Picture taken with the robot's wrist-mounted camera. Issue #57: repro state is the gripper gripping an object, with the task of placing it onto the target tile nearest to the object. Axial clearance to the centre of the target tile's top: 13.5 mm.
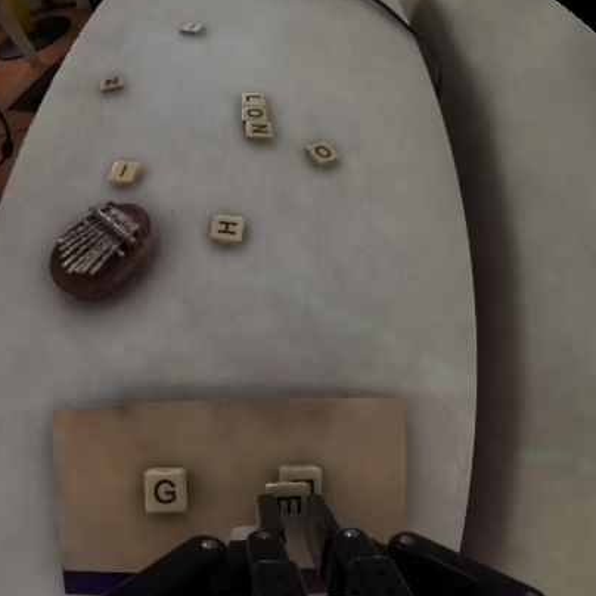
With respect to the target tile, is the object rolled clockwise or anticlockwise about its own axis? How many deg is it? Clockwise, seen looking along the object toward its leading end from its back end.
1 degree anticlockwise

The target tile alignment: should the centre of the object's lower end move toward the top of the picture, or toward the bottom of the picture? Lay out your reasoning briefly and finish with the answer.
Leading end at (286, 503), target tile at (302, 487)
Gap along the axis ≈ 13.5 mm
Pushed straight on, it lands at (282, 499)
Its miss has a component of 11.6 px toward the bottom of the picture
Scale that way ≈ 2.04 px/mm
Offset = 11.6 / 2.04 = 5.7 mm
Answer: Up

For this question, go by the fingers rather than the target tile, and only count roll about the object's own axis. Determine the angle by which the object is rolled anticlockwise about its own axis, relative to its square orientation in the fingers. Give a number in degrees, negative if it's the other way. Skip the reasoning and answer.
3
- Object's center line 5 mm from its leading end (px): (287, 505)
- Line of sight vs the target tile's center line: 13 degrees
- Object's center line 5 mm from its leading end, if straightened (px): (287, 505)
